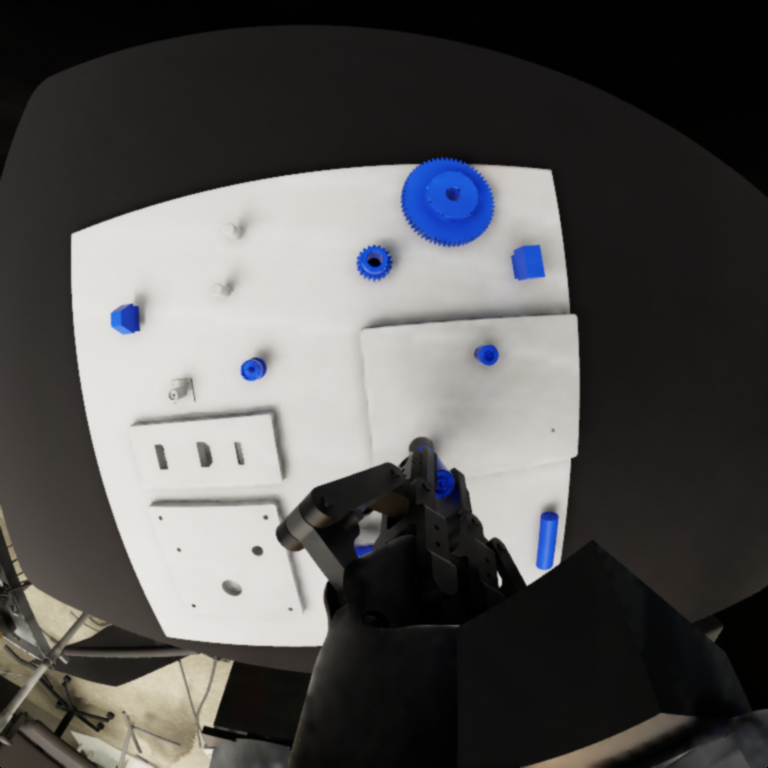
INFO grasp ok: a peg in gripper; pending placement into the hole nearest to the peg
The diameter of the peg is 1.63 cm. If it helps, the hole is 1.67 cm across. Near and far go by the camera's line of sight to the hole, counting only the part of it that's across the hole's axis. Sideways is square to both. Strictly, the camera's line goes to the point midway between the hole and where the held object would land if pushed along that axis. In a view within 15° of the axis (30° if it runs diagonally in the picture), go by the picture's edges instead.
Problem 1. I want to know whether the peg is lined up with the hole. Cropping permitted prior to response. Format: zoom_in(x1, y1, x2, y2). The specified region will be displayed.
zoom_in(370, 430, 470, 530)
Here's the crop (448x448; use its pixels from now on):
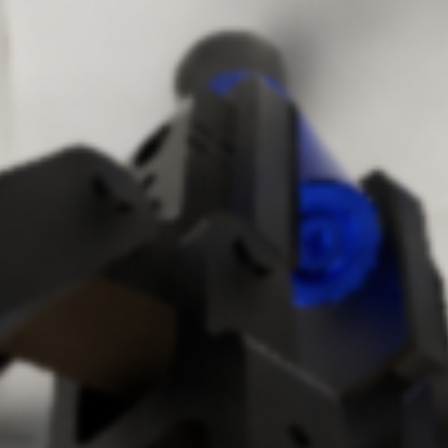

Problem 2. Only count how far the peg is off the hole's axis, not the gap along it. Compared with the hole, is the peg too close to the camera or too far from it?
Too far

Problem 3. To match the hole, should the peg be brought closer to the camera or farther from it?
Closer

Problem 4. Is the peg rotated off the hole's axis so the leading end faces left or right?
Left
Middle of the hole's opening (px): (231, 85)
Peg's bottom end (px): (238, 123)
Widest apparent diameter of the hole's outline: 115 px
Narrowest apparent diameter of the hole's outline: 105 px
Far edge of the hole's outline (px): (254, 133)
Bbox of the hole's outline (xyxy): [174, 30, 288, 139]
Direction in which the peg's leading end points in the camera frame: [-0.09, -0.11, 0.99]
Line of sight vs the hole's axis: 20.7 deg
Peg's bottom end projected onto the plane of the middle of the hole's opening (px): (236, 118)
